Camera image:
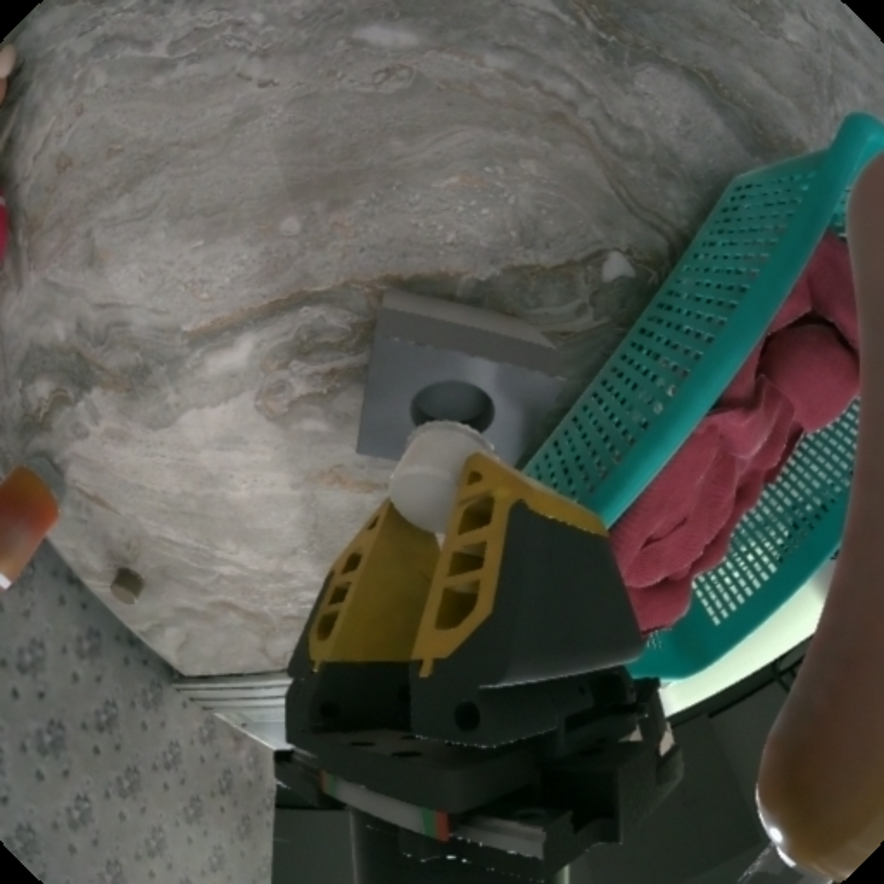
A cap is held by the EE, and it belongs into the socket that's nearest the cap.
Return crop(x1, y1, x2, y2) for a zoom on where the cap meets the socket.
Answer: crop(280, 250, 630, 600)
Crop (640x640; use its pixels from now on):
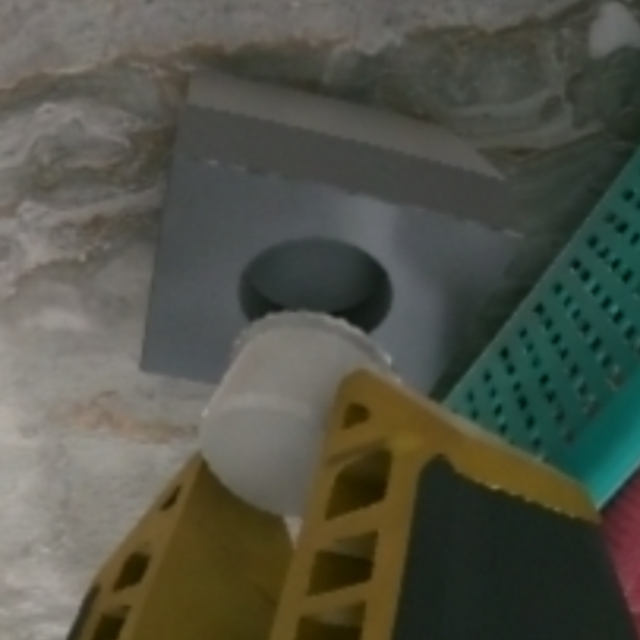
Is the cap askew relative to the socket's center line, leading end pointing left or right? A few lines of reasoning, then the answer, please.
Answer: Leading end at (315, 383)
20 mm back along its center line: (280, 462)
If it were straight, that would be at (312, 477)
The difference has a component of 32.3 px left
At about 6.04 px/mm, that's 32.3 / 6.04 = 5.3 mm
Its rear end leans asin(5.3 / 20) = 15° that way, so its leading end points right
Final answer: right
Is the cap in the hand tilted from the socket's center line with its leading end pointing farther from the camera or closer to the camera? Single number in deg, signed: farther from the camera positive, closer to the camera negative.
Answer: 9
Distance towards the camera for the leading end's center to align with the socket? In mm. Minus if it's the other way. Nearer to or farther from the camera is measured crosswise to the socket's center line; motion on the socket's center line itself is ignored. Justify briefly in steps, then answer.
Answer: Leading end at (315, 383), socket at (315, 297)
Gap along the axis ≈ 39.0 mm
Pushed straight in, it lands at (319, 243)
Its miss has a component of 53.6 px closer to the camera
Scale that way ≈ 3.24 px/mm
Offset = 53.6 / 3.24 = 16.5 mm
Final answer: -16.5
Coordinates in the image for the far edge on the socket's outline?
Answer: (313, 348)
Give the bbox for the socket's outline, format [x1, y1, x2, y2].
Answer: [237, 237, 393, 348]
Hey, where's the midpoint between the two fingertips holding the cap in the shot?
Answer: (296, 399)
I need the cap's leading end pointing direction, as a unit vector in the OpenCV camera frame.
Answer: [0.30, -0.62, 0.73]
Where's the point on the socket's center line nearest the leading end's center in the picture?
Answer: (310, 435)
